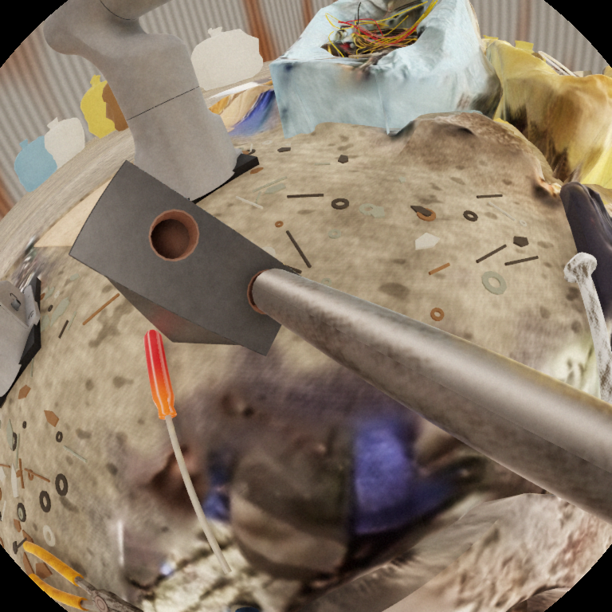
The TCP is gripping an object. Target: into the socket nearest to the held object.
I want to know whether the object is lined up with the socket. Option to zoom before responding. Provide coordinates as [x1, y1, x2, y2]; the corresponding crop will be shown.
[200, 140, 430, 370]
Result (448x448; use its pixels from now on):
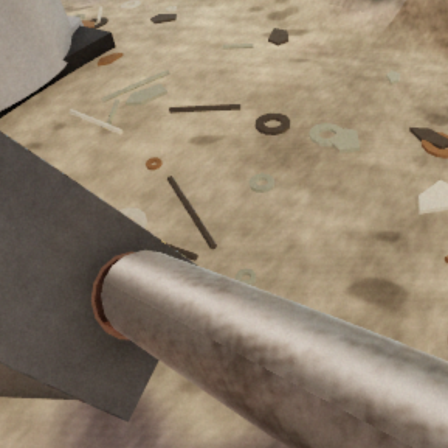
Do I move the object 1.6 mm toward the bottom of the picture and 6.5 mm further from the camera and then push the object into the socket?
Not yet. Tilt the object's back end 7.4° toward the top of the picture and 3.4° nearer to the camera, pivoting on its leading end. Then make that move, and guide it straight in.
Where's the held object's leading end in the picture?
(137, 291)
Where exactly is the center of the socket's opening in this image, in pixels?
(132, 296)
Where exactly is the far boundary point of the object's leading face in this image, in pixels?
(171, 299)
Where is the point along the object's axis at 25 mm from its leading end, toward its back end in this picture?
(192, 319)
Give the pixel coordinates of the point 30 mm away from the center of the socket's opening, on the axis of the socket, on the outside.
(189, 310)
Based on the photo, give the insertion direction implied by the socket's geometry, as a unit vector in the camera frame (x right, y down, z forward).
[-0.56, -0.15, 0.82]
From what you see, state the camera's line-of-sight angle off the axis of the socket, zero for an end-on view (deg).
26.6
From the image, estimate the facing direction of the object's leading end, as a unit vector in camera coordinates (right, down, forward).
[-0.57, -0.29, 0.77]
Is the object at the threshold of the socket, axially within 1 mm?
no
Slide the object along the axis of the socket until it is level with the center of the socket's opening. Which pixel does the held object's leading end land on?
(113, 286)
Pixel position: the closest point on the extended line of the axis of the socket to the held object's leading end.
(158, 302)
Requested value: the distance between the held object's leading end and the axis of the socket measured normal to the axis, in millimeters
6.7
